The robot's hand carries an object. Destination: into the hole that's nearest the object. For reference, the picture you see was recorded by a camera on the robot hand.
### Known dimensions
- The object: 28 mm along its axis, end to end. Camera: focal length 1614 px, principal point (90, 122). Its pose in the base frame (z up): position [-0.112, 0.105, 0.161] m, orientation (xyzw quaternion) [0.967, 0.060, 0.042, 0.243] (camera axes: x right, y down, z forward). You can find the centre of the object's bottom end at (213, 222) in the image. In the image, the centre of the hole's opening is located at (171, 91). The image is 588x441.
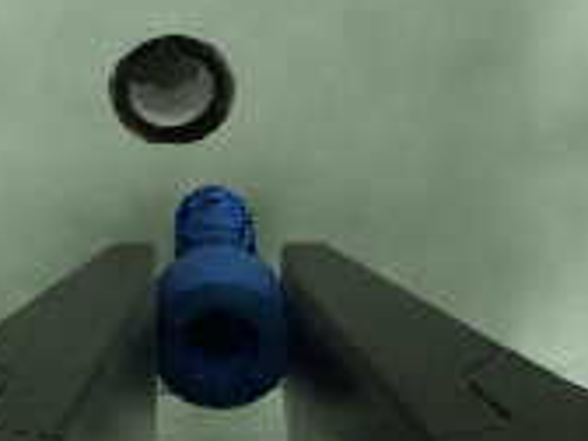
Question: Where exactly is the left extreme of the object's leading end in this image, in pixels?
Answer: (174, 229)

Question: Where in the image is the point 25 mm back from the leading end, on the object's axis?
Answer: (220, 332)

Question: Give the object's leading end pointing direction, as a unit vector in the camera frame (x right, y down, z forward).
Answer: [0.05, -0.33, 0.94]

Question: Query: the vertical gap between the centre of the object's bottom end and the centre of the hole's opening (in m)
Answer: 0.0070 m

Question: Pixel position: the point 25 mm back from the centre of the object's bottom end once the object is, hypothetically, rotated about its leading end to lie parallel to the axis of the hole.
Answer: (246, 372)

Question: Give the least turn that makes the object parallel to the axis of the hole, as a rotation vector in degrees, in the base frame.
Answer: [9, 7, 0]

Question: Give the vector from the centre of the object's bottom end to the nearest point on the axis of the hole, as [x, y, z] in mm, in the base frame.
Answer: [-5.3, 10.8, 0.0]

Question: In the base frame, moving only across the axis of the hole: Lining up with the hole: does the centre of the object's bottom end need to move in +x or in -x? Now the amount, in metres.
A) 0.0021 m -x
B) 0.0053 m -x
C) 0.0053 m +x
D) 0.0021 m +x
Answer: B

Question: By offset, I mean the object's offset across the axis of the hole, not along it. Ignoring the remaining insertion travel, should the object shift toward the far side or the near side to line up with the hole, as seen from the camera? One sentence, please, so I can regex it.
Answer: It should shift toward the near side.

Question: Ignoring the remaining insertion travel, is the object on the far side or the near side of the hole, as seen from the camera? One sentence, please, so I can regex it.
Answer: It is on the far side.

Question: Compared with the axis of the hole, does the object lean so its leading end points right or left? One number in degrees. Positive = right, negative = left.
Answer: +3.5

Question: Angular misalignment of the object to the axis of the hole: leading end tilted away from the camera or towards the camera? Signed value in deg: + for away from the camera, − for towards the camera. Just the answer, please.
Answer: +10.4

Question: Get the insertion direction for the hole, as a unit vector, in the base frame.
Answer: [0.00, 0.00, -1.00]
